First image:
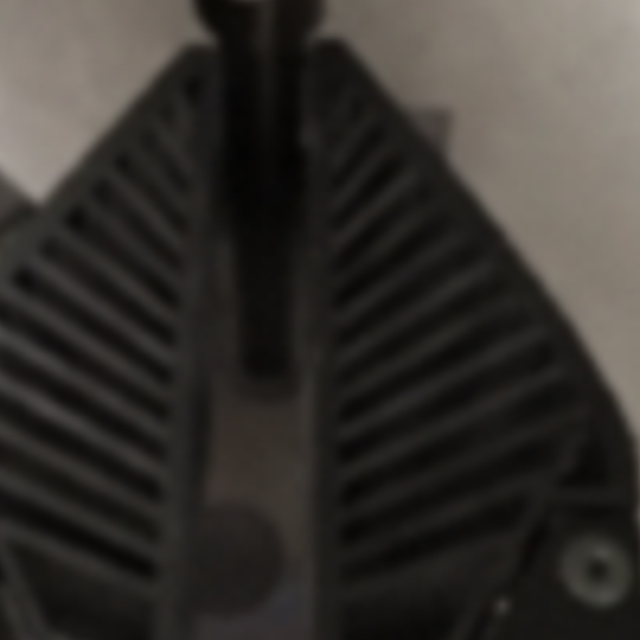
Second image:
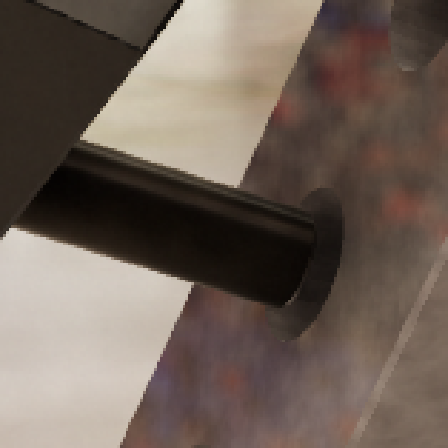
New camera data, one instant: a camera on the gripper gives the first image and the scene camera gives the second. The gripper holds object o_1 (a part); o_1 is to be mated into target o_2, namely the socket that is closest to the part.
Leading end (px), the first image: (266, 349)
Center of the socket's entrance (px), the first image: (266, 352)
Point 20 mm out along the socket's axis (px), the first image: (251, 260)
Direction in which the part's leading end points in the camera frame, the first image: [0.04, 0.67, 0.74]
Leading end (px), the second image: (296, 261)
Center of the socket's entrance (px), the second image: (304, 264)
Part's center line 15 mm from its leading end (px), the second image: (130, 209)
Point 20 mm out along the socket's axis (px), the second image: (87, 198)
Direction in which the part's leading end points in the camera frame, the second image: [0.88, 0.26, 0.41]
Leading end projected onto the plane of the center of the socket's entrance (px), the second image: (304, 263)
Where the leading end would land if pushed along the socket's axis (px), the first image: (267, 352)
